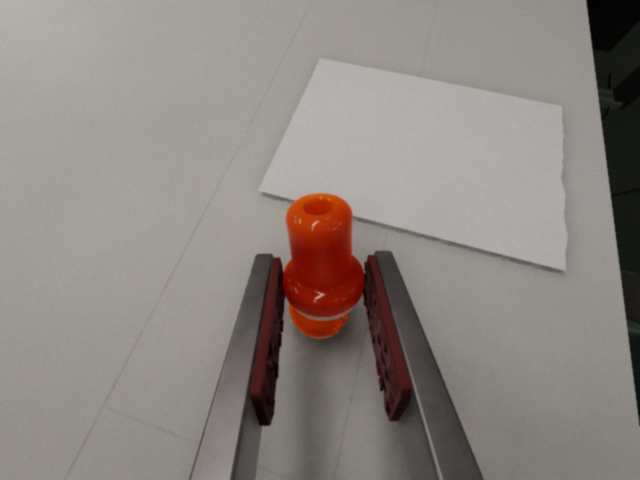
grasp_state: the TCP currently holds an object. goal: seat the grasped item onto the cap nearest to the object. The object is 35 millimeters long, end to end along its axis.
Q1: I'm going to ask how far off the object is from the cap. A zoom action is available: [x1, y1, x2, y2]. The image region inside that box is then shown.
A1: [200, 140, 420, 360]
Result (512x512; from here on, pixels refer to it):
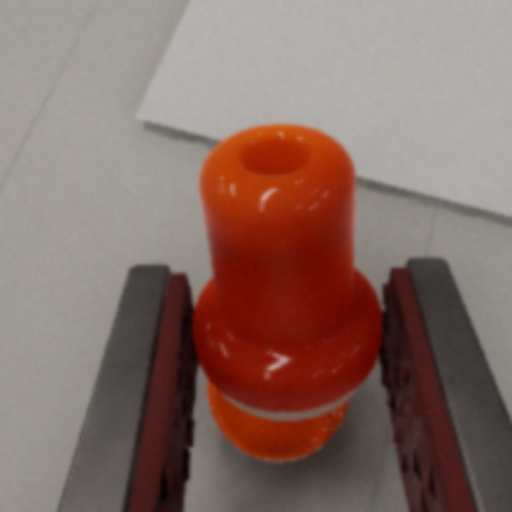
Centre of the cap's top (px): (278, 384)
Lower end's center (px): (289, 360)
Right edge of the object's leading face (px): (365, 357)
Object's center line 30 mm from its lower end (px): (278, 192)
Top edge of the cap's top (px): (278, 314)

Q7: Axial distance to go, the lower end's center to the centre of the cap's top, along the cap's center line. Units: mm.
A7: Can't tell exactly when looking along the axis: roughly 19 to 31 mm. A side view would help.
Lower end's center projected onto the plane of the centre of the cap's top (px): (289, 382)

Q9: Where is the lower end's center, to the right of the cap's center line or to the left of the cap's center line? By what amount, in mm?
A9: Right, 1.9 mm

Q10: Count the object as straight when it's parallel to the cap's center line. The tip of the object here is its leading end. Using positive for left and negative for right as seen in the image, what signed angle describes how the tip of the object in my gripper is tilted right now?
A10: -3°

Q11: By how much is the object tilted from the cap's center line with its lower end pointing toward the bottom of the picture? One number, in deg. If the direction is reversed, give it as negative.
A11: 29

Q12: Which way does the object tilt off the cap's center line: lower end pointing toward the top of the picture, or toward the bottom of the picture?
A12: Down

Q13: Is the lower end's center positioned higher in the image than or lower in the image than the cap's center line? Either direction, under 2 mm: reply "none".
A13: none
